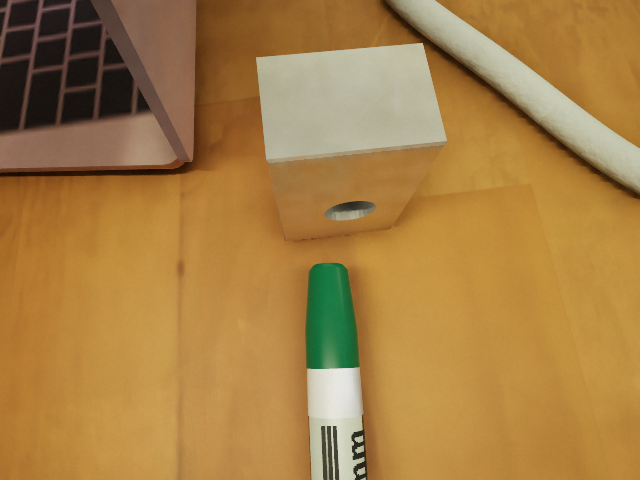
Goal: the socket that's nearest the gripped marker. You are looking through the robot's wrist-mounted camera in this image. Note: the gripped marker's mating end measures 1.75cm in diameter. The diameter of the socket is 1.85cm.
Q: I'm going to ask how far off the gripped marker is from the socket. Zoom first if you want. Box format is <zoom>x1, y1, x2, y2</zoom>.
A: <zoom>210, 140, 540, 470</zoom>
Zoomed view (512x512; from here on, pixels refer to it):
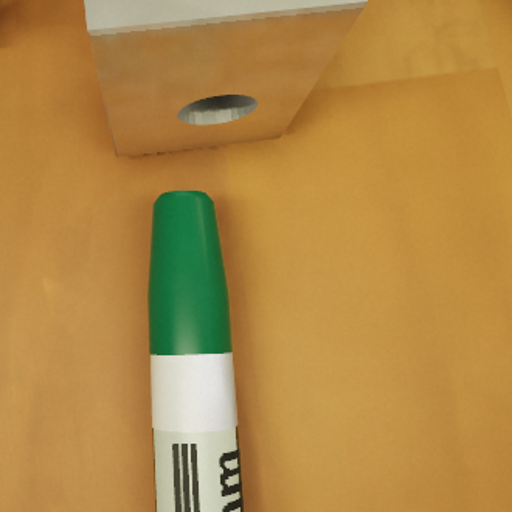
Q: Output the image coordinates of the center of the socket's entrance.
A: (217, 110)
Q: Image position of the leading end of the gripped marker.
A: (183, 195)
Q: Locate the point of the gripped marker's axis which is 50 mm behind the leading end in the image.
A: (191, 435)
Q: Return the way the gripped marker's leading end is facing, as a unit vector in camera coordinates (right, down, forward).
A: [-0.03, -0.96, 0.28]
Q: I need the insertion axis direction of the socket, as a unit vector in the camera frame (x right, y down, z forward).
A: [-0.13, -0.95, 0.28]
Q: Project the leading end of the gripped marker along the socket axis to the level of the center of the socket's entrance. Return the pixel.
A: (173, 123)
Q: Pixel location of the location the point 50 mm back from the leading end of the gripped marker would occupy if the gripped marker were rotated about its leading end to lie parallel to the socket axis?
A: (215, 433)
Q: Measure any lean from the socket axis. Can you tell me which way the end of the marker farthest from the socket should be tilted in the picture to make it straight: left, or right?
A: Right
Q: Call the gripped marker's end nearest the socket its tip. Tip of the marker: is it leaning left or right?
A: Right.
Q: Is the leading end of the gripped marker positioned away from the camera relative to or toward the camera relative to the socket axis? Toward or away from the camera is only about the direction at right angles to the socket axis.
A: Away
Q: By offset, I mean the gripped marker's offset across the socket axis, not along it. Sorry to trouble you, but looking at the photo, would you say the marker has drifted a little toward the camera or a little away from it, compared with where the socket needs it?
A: away
